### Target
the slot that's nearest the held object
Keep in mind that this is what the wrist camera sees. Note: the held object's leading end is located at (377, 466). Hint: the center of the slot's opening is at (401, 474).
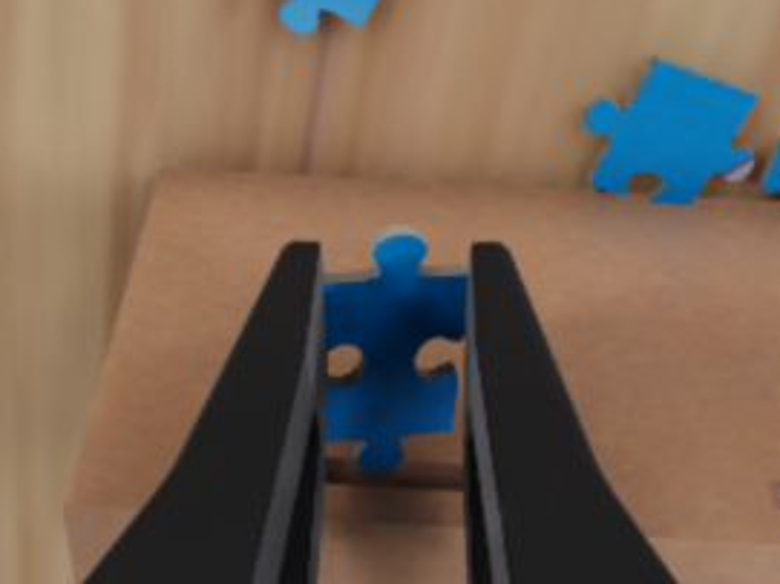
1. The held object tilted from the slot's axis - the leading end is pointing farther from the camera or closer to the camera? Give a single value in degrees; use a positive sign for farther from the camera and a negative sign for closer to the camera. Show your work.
If it were straight, the held object would be seen about 46° from end-on
It's seen about 47° from end-on
Its back end leans 47 - 46 = 1° farther from the camera, so its leading end points closer to the camera
So: -1
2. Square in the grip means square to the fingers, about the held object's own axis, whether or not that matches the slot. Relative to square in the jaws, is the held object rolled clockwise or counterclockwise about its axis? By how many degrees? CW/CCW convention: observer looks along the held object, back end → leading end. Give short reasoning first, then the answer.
Across its leading end, its midline runs from (355, 468) to (399, 464)
Square in the fingers, that would run from (354, 464) to (400, 468)
So it's rolled about 14° counterclockwise
So: counterclockwise, 14 degrees
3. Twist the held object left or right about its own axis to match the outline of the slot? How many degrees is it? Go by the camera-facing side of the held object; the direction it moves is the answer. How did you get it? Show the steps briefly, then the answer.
Across its leading end, its midline runs from (355, 468) to (399, 464)
Matched to the slot, that would run from (354, 464) to (400, 468)
So it's rolled about 13° right
So: left, 13 degrees
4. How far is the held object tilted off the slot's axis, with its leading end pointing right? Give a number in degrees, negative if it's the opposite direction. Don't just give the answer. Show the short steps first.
Leading end at (377, 466)
30 mm back along its center line: (400, 229)
If it were straight, that would be at (394, 234)
The difference has a component of 5.5 px right
At about 10.82 px/mm, that's 5.5 / 10.82 = 0.5 mm
Its back end leans asin(0.5 / 30) = 1° that way, so its leading end points left
So: -1
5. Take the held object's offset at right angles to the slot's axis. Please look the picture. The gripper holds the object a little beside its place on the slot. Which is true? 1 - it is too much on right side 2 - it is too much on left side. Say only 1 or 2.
2
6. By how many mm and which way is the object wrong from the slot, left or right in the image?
2.7 mm left
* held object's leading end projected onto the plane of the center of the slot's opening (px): (377, 473)
